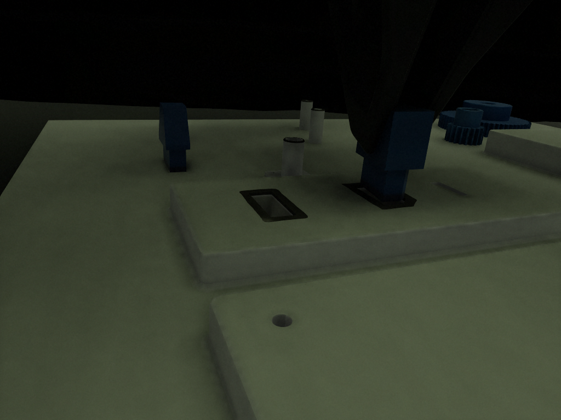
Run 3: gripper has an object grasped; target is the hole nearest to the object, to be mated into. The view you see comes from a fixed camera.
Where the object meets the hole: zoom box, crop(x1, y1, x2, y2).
crop(290, 80, 450, 240)
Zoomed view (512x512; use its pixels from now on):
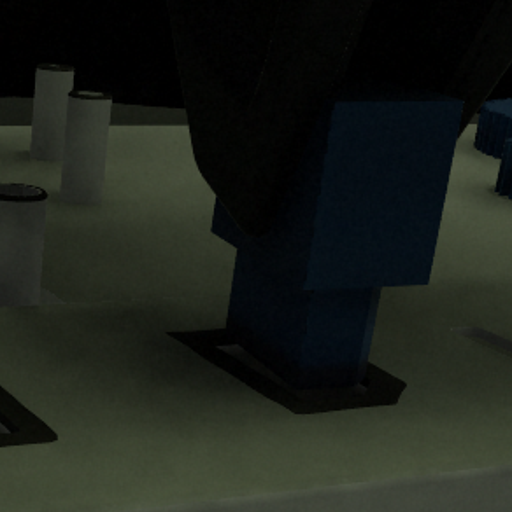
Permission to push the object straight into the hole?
Yes. It's lined up and straight, so push it straight in.
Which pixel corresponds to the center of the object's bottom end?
(296, 359)
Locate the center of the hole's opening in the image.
(294, 364)
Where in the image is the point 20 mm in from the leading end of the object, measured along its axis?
(326, 157)
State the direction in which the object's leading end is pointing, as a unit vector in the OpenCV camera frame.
[-0.05, 0.93, 0.37]
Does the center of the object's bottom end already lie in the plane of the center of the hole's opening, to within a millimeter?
yes
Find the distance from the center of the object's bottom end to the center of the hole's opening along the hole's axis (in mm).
0.5 mm
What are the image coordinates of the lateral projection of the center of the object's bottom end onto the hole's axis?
(295, 360)
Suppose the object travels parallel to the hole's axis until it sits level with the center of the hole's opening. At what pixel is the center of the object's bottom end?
(295, 363)
